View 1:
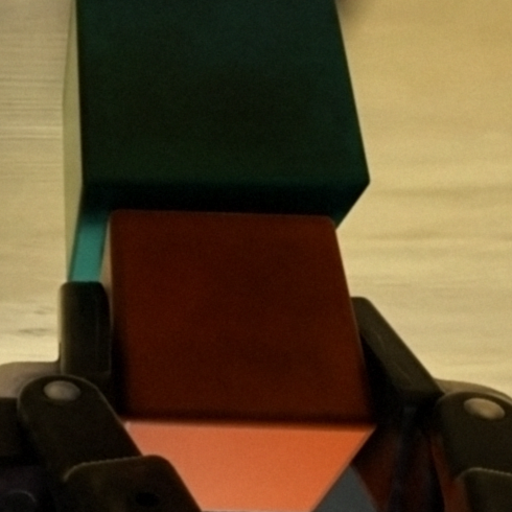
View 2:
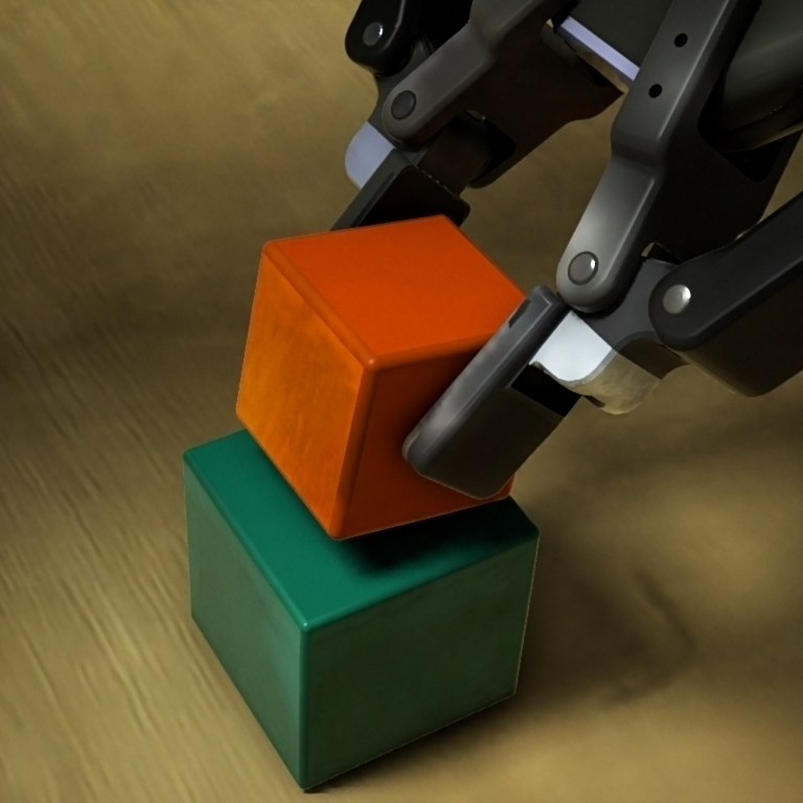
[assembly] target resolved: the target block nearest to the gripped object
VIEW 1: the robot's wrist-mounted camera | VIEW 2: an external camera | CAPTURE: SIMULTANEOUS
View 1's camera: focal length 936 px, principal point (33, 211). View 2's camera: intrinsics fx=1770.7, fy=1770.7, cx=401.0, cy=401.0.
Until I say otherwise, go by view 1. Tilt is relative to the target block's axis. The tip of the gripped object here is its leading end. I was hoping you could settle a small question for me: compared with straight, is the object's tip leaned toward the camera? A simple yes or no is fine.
No

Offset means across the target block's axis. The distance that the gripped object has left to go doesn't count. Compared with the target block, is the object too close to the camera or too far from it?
Too close

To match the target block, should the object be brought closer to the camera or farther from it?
Farther

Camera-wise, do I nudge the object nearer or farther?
farther
